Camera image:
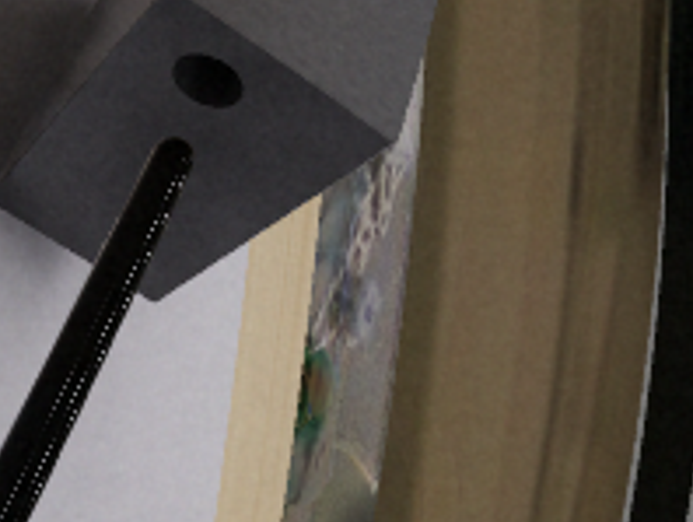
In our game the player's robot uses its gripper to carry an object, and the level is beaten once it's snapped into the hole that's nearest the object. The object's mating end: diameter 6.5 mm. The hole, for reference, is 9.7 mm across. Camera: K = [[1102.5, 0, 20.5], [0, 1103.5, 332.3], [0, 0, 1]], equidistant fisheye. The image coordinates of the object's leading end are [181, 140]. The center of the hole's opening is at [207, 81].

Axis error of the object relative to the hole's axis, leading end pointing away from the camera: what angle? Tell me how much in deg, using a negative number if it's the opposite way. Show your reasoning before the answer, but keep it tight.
Leading end at [181, 140]
50 mm back along its center line: [14, 486]
If it were straight, that would be at [26, 476]
The difference has a component of 18.2 px farther from the camera
At about 2.58 px/mm, that's 18.2 / 2.58 = 7.1 mm
Its rear end leans asin(7.1 / 50) = 8° that way, so its leading end points closer to the camera
Answer: -8
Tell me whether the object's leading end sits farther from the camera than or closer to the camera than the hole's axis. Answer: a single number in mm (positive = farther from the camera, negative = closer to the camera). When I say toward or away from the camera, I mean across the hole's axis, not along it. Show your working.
Leading end at [181, 140], hole at [207, 81]
Gap along the axis ≈ 5.9 mm
Pushed straight in, it lands at [195, 108]
Its miss has a component of 29.8 px farther from the camera
Scale that way ≈ 4.77 px/mm
Offset = 29.8 / 4.77 = 6.2 mm
Answer: 6.2
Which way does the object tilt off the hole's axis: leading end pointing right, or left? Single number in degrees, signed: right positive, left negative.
1
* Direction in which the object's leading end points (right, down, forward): [0.43, -0.86, 0.27]
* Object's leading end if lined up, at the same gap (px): [192, 113]
